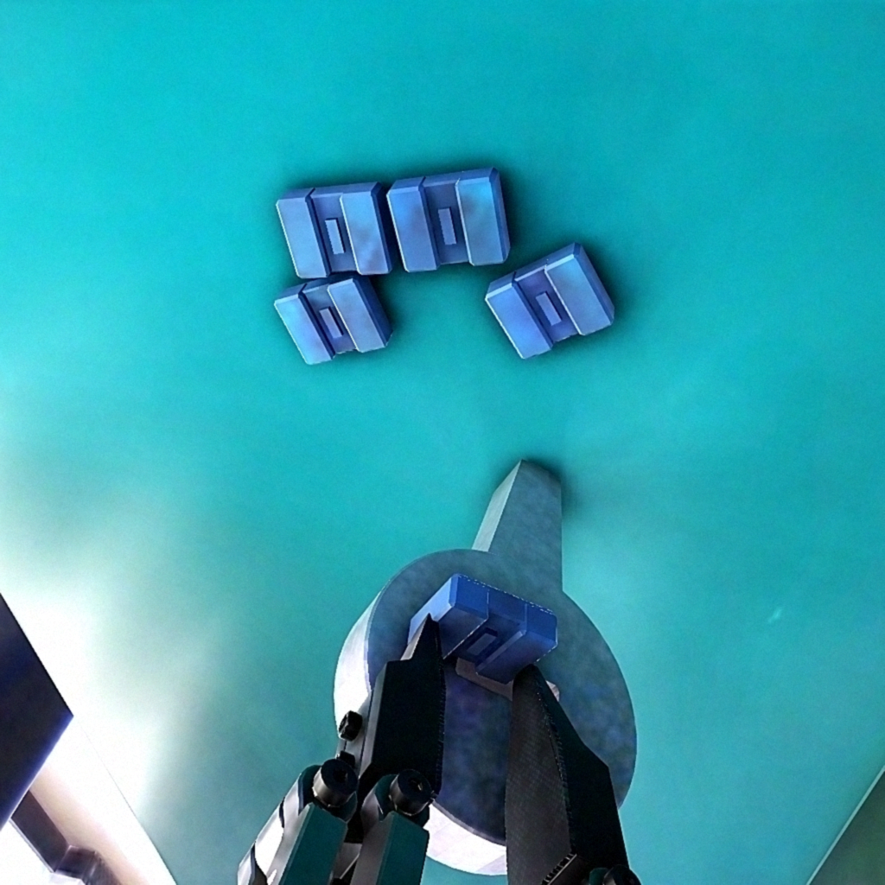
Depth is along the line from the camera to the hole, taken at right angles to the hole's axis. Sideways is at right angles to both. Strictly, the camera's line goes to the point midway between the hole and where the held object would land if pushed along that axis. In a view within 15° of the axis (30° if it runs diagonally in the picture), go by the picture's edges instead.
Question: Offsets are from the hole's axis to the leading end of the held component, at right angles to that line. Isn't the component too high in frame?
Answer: Yes
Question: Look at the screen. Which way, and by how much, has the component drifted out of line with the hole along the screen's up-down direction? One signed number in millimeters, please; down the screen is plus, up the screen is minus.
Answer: -13.8 mm
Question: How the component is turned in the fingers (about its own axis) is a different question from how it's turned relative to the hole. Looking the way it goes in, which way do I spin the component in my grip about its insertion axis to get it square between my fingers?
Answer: Clockwise
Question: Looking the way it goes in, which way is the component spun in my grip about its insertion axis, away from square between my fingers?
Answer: Counterclockwise
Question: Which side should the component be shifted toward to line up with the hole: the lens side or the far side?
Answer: the far side
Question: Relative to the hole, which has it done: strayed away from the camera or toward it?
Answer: toward
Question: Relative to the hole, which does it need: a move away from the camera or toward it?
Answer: away
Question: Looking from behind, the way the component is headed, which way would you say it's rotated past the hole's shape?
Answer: Counterclockwise.
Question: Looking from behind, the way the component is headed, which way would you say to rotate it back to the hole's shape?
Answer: Clockwise.
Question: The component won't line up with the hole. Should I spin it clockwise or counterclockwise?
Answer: Spin it 7° clockwise.
